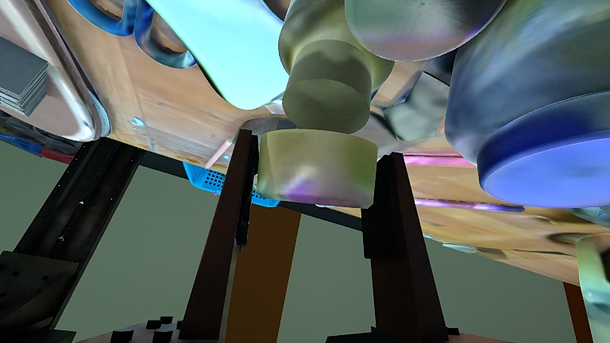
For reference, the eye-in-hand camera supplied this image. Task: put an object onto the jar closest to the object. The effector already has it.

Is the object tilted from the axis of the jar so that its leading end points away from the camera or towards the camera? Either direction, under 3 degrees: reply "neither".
towards
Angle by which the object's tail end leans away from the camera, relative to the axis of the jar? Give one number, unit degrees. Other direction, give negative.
+18
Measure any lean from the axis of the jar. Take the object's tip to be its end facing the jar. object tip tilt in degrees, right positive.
-5
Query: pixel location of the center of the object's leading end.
x=318, y=146
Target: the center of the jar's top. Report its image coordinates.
x=325, y=112
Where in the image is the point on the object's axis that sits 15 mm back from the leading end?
x=314, y=182
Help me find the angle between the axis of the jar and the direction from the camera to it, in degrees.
52
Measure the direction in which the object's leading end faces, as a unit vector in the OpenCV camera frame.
[0.10, -0.99, 0.10]
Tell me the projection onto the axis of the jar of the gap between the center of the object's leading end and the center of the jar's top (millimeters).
17.7
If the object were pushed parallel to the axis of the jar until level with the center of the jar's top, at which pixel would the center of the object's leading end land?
x=324, y=111
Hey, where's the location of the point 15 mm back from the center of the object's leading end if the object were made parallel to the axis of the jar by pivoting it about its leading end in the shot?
x=312, y=179
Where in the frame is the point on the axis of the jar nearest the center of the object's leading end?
x=318, y=146
